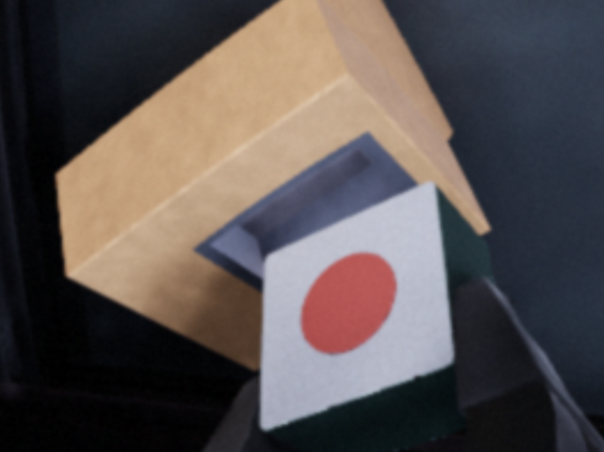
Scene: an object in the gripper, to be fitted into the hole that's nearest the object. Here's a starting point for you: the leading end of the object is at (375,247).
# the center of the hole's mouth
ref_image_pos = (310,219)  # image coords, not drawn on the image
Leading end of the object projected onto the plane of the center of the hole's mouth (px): (347,174)

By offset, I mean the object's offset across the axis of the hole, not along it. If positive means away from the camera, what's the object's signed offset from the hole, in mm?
-9.3 mm
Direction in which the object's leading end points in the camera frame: [-0.05, -0.85, 0.52]

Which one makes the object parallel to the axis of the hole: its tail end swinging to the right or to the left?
Right

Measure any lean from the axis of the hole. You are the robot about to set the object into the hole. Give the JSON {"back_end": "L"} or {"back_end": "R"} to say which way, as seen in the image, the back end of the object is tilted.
{"back_end": "L"}

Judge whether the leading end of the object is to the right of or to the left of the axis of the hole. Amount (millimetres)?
Right, 10.0 mm

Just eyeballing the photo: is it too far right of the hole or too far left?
It's too far right.

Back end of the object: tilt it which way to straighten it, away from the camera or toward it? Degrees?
Away from the camera, 4°

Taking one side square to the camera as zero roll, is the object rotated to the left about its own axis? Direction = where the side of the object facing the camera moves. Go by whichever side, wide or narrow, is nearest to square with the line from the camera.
Yes
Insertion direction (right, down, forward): [-0.29, -0.82, 0.48]
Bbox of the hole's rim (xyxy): [207, 143, 409, 284]
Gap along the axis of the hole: 19.0 mm
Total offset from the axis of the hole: 13.6 mm
